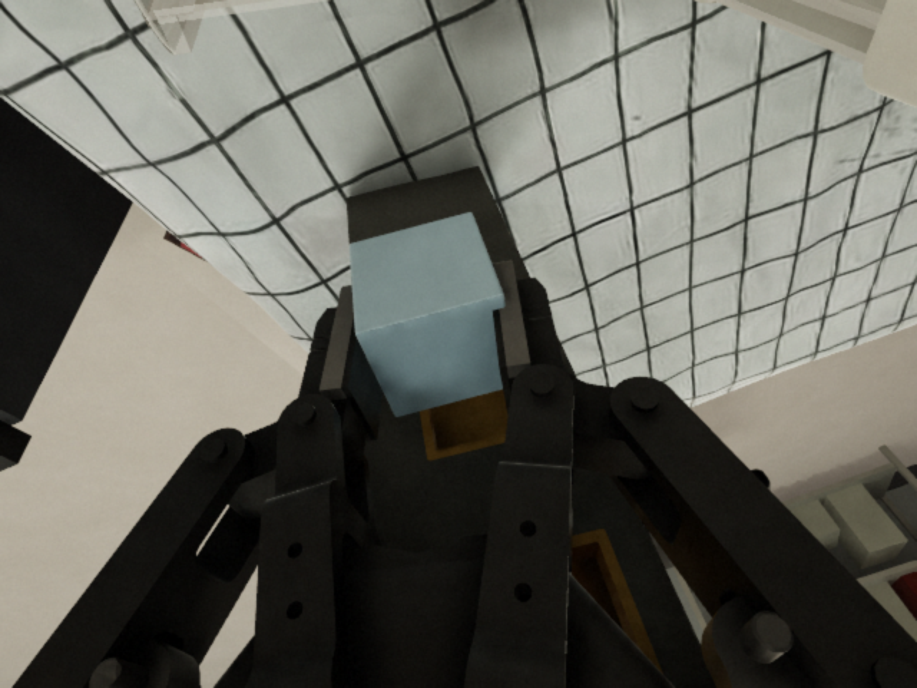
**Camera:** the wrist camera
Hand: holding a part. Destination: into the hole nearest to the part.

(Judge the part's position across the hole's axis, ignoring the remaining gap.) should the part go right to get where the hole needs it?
yes

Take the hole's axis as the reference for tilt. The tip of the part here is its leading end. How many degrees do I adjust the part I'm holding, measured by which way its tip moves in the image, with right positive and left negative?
-2.0°

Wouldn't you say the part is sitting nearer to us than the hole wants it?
Yes
